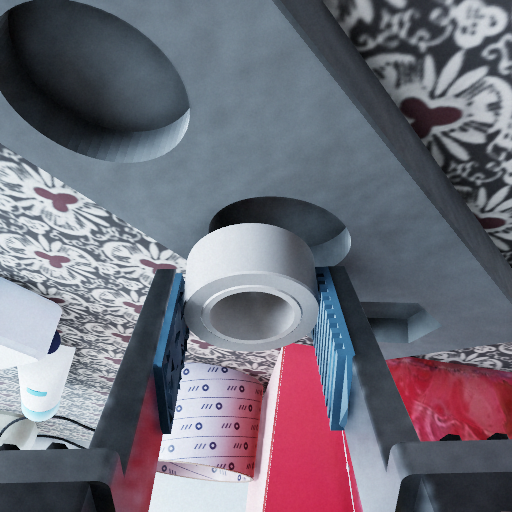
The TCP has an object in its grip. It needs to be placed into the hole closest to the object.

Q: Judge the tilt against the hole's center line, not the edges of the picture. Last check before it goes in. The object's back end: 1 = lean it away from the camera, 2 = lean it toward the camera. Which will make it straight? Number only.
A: 1
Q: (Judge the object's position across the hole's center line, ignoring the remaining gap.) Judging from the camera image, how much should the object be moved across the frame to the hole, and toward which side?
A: 8 mm toward the right
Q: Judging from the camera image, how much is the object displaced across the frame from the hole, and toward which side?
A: 8 mm toward the left
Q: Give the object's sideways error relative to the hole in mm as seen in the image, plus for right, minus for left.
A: -8 mm
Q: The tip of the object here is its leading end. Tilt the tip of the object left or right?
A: Right
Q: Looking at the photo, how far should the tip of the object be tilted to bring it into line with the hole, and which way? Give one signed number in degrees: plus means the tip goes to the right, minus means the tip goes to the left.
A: 7°
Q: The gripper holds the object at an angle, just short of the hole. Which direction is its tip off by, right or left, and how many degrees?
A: Left, 7 degrees
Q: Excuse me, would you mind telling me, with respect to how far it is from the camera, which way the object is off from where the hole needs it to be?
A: Too far from the camera
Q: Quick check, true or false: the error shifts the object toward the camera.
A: False
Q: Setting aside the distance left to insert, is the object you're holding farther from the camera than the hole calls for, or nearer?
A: Farther
